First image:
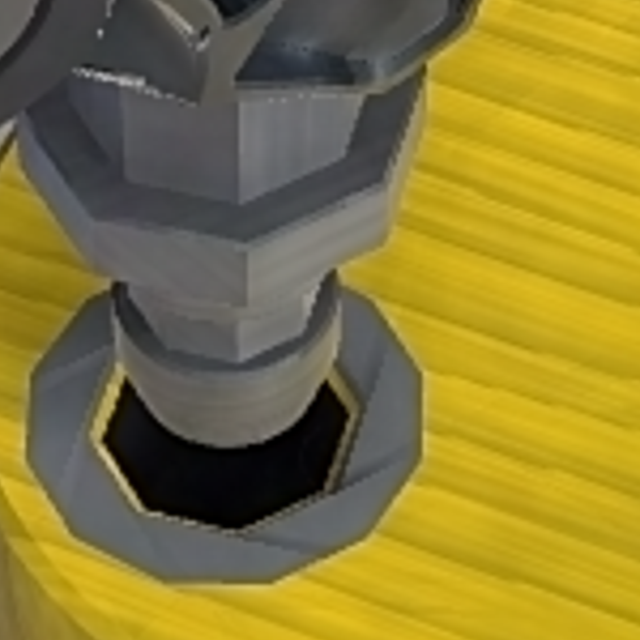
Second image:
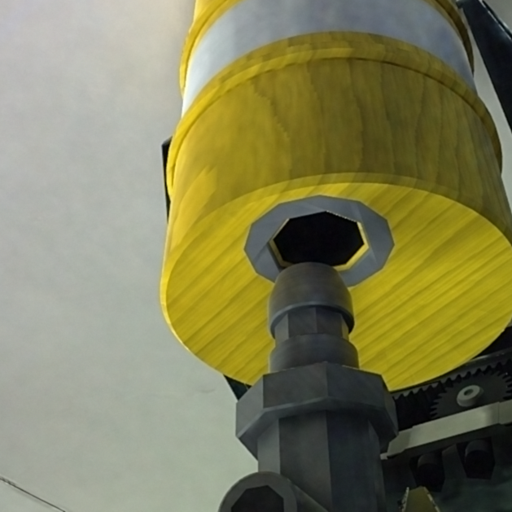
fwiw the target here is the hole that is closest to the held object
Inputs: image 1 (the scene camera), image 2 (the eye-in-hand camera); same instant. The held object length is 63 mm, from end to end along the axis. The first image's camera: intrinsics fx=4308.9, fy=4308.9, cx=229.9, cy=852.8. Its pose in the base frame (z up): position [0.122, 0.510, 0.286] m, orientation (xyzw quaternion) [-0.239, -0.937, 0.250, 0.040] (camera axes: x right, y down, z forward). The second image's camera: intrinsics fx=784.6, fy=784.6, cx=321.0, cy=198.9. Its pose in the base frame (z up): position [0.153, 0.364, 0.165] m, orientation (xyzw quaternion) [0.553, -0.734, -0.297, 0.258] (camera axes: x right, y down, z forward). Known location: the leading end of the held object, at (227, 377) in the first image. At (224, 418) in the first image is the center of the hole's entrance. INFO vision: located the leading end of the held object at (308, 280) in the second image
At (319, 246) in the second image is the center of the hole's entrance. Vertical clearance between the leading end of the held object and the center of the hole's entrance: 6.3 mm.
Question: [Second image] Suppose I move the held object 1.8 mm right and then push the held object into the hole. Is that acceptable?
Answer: Not yet. Swing the held object's tail end 2° closer to the camera, pivoting on its leading end. Then make that move, and push it straight in.
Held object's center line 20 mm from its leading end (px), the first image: (222, 137)
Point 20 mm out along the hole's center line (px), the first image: (206, 194)
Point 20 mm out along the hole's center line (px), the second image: (326, 361)
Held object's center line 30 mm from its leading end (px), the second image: (321, 485)
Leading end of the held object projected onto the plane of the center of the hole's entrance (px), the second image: (307, 247)
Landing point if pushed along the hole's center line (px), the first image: (233, 443)
